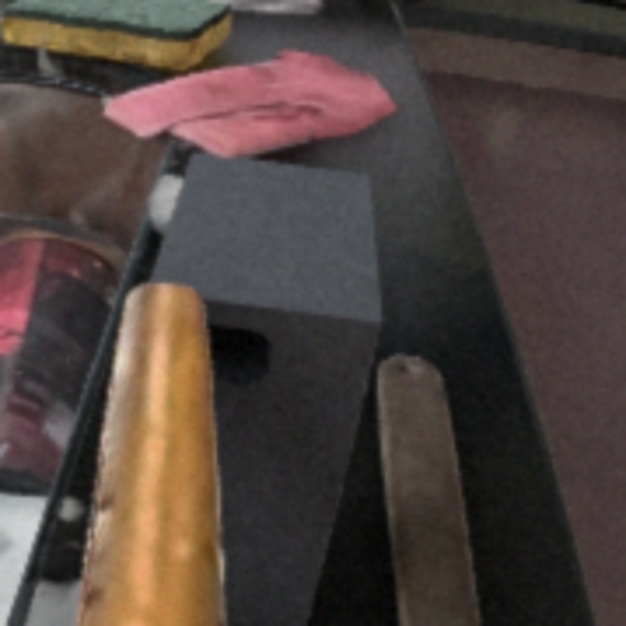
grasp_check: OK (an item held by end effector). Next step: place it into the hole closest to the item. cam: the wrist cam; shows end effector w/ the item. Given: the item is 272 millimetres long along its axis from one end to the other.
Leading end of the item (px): [164, 306]
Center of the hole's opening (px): [222, 354]
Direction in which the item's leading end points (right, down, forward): [0.02, -0.58, 0.82]
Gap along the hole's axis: 4.6 mm
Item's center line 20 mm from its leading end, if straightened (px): [139, 391]
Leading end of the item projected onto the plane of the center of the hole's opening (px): [169, 289]
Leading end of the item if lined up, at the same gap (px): [219, 372]
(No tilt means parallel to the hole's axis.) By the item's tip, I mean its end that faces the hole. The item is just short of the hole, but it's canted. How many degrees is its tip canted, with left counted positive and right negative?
+8°
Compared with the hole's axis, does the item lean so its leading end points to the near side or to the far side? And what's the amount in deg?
4° to the near side
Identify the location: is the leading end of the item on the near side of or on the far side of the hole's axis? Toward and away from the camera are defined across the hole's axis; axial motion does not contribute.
Near side
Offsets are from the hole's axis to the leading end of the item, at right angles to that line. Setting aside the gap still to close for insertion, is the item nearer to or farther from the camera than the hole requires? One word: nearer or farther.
nearer
